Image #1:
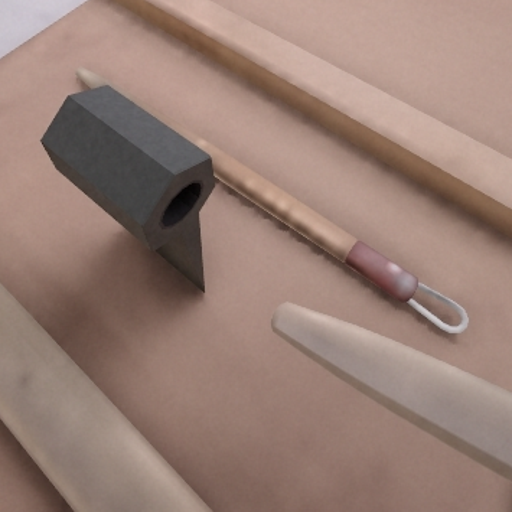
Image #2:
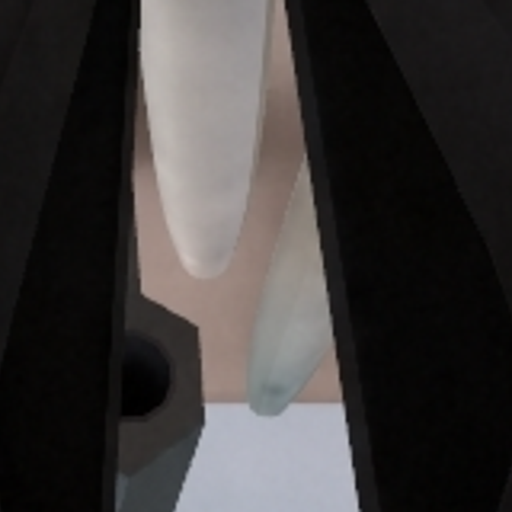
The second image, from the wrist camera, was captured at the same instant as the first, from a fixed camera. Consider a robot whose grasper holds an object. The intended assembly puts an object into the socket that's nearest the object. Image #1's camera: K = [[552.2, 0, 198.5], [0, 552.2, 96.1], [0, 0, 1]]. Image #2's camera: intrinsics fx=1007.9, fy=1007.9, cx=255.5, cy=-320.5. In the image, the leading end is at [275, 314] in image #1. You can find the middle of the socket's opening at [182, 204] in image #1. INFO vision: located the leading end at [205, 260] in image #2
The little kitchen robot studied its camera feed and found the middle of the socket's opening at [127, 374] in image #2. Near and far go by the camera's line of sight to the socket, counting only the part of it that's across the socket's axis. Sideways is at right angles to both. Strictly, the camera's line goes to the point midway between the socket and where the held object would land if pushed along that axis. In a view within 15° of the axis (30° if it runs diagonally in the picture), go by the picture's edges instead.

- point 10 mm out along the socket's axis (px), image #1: [211, 226]
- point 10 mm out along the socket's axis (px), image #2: [135, 343]
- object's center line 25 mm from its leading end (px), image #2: [204, 182]
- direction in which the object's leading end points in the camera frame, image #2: [-0.03, 0.78, 0.63]
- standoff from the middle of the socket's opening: 35.4 mm
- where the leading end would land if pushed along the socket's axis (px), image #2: [170, 377]
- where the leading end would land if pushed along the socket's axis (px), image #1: [162, 222]
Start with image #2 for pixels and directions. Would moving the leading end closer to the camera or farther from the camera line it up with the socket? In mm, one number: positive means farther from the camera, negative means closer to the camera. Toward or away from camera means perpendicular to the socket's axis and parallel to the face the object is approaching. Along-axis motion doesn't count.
-1.6
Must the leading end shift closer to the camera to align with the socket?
yes
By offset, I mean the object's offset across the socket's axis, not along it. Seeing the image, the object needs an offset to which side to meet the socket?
The left
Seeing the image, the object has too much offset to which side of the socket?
The right
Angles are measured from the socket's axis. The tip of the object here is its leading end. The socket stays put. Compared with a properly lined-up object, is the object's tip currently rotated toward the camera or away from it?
The tip is rotated 10° away from the camera.
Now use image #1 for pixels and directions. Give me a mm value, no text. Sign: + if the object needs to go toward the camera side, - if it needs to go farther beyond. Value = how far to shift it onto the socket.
-2.7
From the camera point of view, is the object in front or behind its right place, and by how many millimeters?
In front, 2.7 mm
